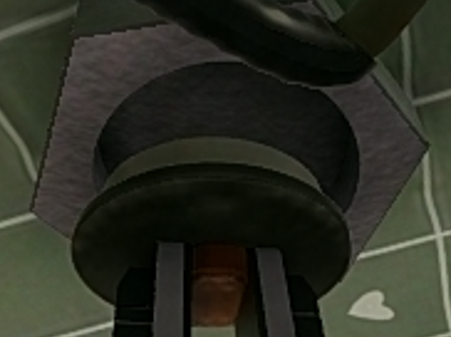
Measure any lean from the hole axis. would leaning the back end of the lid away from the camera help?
no

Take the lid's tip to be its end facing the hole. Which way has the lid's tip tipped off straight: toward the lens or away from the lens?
Toward the lens, by 13°.

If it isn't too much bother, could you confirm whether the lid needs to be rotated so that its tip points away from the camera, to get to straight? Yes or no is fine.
Yes

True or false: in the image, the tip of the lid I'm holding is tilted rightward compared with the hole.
True

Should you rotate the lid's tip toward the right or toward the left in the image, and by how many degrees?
Toward the left, 2°

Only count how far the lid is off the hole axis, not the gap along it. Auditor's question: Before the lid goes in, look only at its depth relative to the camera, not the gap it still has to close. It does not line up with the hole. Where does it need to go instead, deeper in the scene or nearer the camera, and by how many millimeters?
Nearer the camera, 3 mm

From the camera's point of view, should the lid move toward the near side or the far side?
Toward the near side.

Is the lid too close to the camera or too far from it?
Too far

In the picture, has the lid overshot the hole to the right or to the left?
It has overshot to the left.
